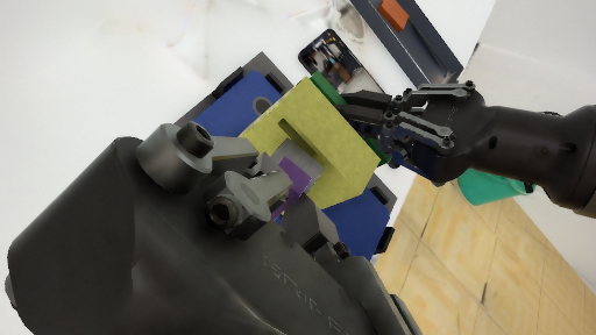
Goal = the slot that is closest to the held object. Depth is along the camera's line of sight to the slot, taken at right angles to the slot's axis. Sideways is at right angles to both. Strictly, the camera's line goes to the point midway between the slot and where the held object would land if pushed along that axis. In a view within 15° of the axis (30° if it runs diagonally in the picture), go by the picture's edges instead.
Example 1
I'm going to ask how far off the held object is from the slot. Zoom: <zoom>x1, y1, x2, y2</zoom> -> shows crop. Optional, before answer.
<zoom>240, 110, 370, 240</zoom>
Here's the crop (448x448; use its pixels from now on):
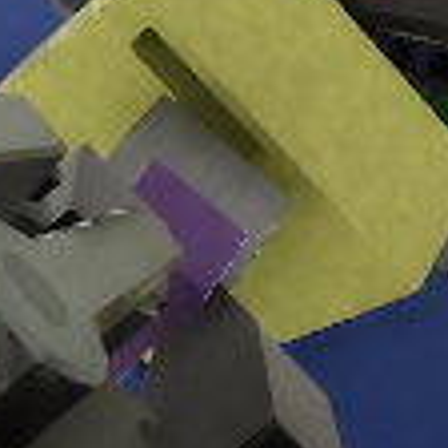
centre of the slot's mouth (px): (199, 100)
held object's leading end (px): (222, 153)
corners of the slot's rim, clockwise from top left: (126, 44), (150, 24), (272, 157), (245, 172)
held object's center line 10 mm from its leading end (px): (193, 191)
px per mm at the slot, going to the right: 6.2
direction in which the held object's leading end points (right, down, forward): [0.47, -0.61, 0.64]
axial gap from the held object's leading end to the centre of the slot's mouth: 2 mm
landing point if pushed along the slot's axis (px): (228, 145)
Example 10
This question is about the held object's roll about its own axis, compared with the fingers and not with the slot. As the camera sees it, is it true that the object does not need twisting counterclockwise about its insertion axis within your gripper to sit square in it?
Yes
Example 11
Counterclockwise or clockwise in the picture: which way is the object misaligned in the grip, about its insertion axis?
counterclockwise
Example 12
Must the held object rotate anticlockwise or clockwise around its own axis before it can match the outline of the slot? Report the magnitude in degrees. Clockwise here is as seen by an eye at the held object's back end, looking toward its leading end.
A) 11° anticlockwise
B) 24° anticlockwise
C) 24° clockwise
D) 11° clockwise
D
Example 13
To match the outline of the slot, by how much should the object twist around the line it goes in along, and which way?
Clockwise, 11°.
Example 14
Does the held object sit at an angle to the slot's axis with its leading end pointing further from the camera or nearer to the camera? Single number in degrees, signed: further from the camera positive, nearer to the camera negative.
2
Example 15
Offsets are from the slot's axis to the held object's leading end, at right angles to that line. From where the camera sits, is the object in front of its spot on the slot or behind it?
behind
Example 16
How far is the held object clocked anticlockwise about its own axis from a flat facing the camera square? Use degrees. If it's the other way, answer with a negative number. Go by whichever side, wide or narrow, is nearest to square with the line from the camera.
-3
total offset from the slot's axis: 9 mm
